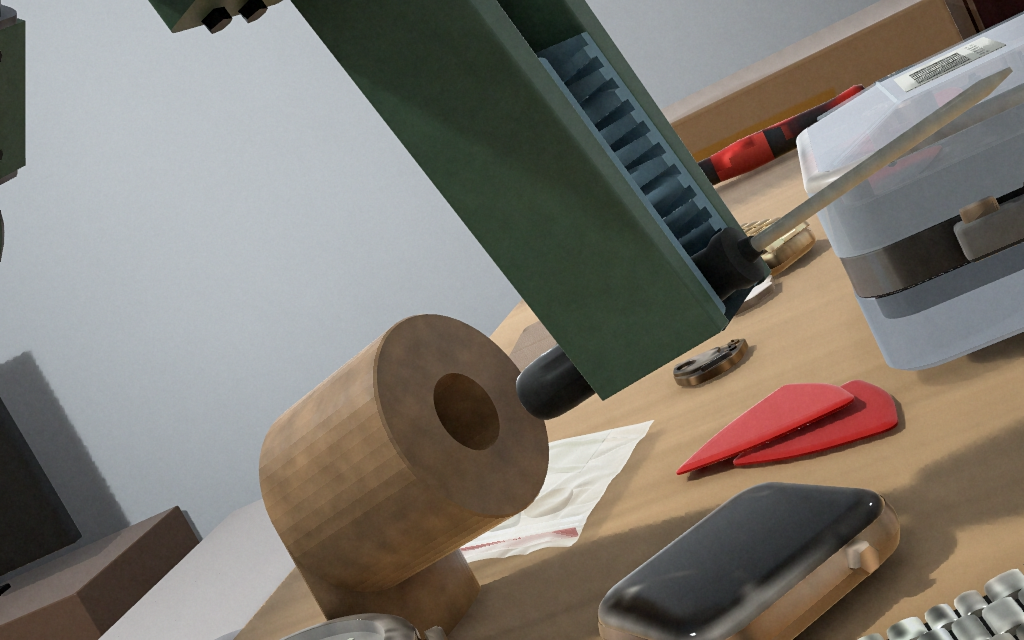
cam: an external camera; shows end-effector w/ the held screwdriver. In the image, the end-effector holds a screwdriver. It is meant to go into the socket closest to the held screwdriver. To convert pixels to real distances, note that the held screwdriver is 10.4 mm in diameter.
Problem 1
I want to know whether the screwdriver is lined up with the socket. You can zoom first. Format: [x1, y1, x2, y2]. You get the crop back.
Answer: [390, 350, 590, 550]
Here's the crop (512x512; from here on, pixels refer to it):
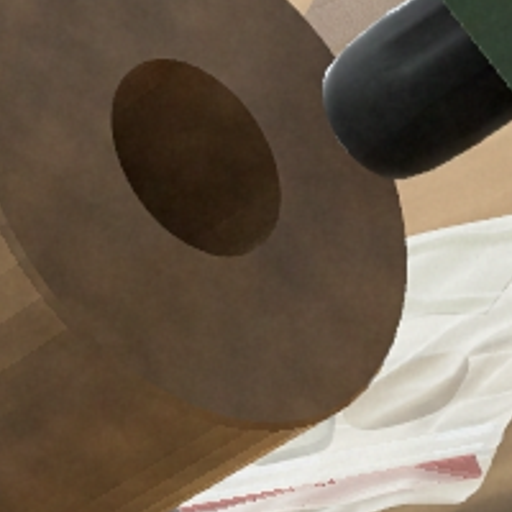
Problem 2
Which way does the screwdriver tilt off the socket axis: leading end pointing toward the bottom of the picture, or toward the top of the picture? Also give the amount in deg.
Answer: down, 1.0°
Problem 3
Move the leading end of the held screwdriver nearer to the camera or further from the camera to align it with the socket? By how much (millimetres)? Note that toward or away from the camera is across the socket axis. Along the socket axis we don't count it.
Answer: nearer, 3.7 mm
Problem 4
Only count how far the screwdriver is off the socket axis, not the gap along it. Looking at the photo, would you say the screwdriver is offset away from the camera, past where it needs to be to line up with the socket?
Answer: Yes
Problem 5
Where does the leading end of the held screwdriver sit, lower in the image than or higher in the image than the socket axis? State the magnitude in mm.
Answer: lower, 4.5 mm
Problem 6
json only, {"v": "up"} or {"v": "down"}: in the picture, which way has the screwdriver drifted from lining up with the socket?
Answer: {"v": "down"}
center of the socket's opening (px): (197, 156)
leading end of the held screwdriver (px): (366, 124)
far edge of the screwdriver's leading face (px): (401, 99)
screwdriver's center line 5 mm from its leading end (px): (415, 89)
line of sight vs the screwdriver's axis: 51.7°
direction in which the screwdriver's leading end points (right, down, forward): [-0.63, 0.49, 0.60]
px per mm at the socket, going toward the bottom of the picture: 14.8
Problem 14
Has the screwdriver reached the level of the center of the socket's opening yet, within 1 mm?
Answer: no
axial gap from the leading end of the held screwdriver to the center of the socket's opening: 10.6 mm
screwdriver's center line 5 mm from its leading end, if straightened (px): (417, 90)
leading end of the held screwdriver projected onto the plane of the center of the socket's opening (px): (263, 192)
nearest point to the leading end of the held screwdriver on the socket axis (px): (300, 86)
